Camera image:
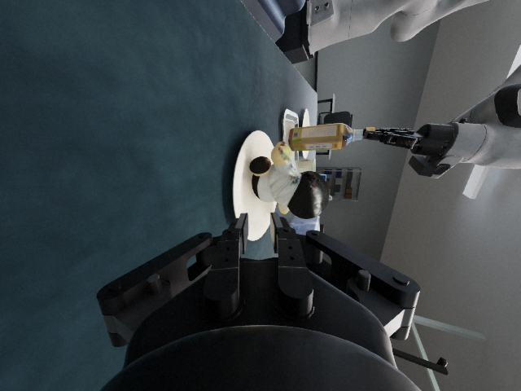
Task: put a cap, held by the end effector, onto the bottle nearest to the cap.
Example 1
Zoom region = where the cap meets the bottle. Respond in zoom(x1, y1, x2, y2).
zoom(310, 80, 410, 180)
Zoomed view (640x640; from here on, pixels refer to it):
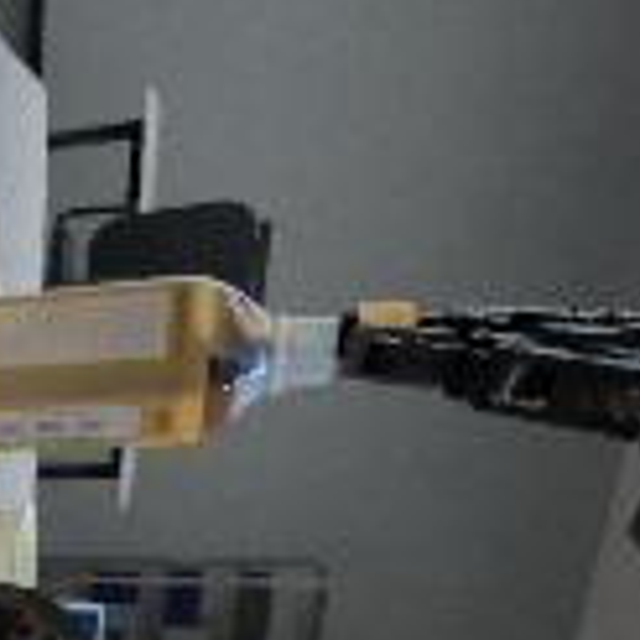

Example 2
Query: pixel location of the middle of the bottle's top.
(331, 350)

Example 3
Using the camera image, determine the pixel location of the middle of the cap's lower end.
(349, 343)

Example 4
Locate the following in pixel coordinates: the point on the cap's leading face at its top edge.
(359, 304)

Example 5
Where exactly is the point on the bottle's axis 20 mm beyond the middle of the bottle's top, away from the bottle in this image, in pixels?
(385, 347)

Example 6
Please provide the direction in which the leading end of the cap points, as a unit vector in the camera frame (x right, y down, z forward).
[-0.91, -0.16, 0.37]

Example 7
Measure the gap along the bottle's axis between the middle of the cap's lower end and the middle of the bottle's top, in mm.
8 mm

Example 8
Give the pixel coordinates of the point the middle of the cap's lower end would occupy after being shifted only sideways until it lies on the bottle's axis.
(352, 349)

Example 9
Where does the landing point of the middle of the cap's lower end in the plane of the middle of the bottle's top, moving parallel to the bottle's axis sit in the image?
(329, 344)
